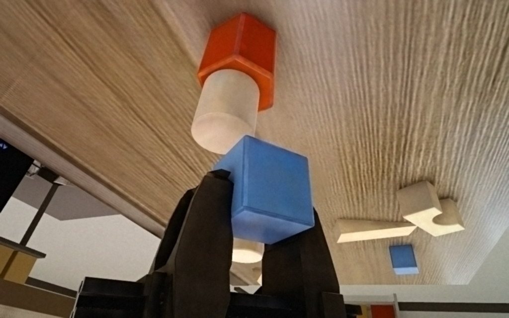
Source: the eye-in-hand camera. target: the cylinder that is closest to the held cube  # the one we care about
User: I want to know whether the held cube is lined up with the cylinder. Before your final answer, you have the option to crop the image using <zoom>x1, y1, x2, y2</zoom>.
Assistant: <zoom>120, 58, 380, 318</zoom>
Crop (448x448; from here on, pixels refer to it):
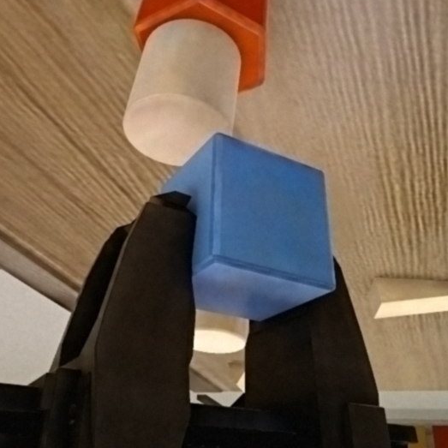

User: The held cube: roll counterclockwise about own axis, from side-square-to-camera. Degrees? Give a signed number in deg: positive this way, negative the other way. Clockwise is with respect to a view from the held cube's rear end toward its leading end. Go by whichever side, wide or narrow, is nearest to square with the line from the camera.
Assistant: -33

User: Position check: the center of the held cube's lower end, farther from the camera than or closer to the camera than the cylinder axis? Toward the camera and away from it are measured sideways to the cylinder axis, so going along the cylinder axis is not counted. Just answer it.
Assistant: closer

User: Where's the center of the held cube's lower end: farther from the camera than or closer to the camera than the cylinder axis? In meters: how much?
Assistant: 0.0055 m closer

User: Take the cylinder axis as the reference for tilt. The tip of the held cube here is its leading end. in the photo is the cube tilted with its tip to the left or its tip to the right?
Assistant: left

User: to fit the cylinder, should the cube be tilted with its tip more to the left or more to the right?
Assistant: right

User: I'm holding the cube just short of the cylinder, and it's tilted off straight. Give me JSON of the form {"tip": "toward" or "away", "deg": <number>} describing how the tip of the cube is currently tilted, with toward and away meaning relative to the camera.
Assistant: {"tip": "toward", "deg": 4}

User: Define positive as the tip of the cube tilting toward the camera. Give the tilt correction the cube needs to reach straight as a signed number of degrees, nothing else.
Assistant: -4
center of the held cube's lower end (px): (240,178)
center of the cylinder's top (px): (177,134)
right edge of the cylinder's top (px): (231,142)
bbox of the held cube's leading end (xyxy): [159, 128, 326, 216]
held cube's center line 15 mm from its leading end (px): (240,235)
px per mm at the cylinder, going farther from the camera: 2.4
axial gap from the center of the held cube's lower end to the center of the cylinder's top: 0.0153 m
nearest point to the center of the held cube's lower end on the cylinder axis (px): (168,181)
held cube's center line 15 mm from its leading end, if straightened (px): (235,233)
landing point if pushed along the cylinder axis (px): (244,130)
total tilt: 6°
